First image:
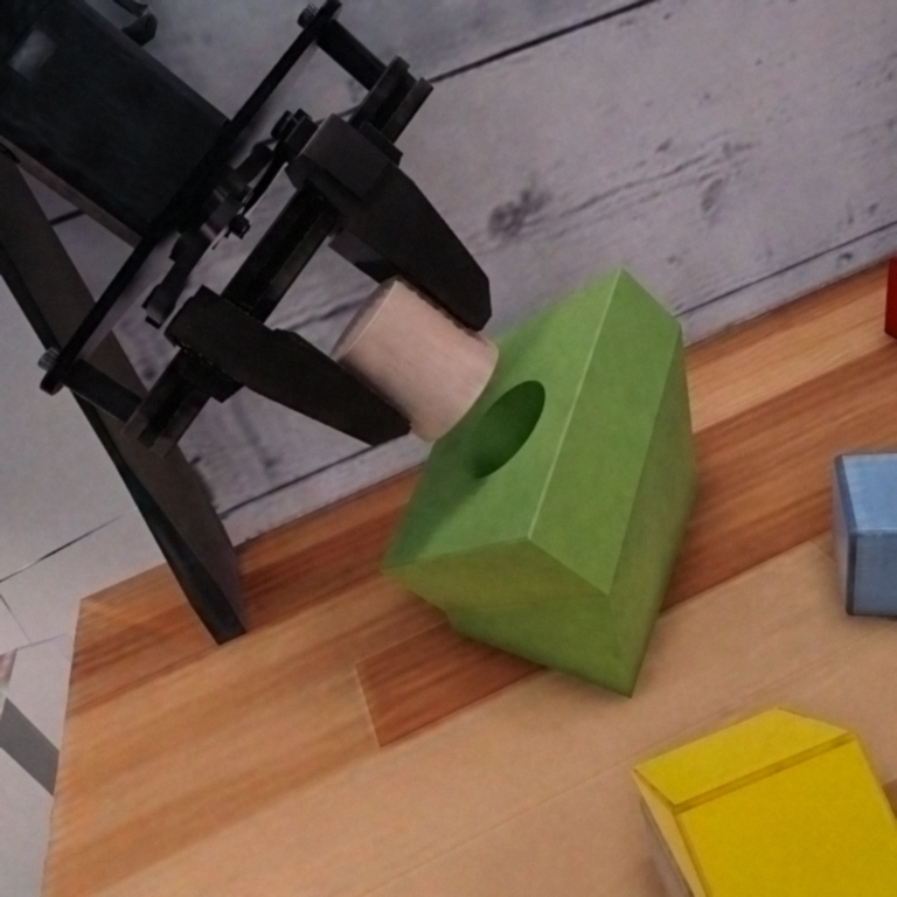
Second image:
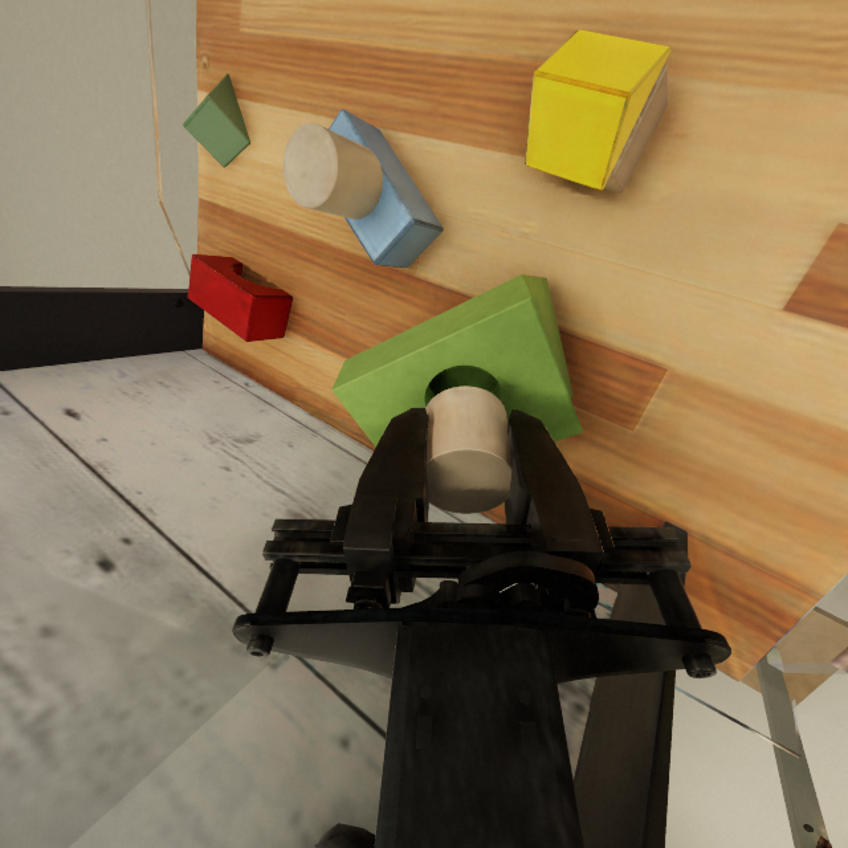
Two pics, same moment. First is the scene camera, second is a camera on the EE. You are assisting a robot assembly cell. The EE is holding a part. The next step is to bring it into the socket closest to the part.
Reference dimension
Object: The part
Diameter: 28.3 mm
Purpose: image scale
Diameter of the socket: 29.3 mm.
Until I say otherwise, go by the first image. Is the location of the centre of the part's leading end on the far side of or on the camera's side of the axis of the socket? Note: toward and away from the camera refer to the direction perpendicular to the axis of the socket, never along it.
Camera's side
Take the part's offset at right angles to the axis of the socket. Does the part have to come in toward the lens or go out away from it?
out
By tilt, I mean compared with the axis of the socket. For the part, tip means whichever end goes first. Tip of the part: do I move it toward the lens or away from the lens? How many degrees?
Away from the lens, 4.1°
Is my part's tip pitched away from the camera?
No.
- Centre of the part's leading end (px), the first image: (460, 394)
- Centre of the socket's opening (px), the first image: (502, 428)
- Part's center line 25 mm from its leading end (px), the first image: (376, 330)
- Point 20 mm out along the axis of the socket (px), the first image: (441, 382)
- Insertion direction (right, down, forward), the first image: [0.75, 0.55, 0.38]
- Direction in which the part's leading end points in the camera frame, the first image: [0.77, 0.56, 0.31]
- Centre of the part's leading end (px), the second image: (464, 419)
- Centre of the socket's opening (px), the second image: (463, 399)
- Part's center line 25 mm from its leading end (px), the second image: (465, 473)
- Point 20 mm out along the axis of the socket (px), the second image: (464, 432)
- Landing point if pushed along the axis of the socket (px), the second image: (463, 394)
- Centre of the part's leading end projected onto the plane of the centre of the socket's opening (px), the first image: (506, 429)
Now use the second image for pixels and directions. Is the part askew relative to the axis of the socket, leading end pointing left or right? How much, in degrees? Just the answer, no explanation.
Right, 0.6°
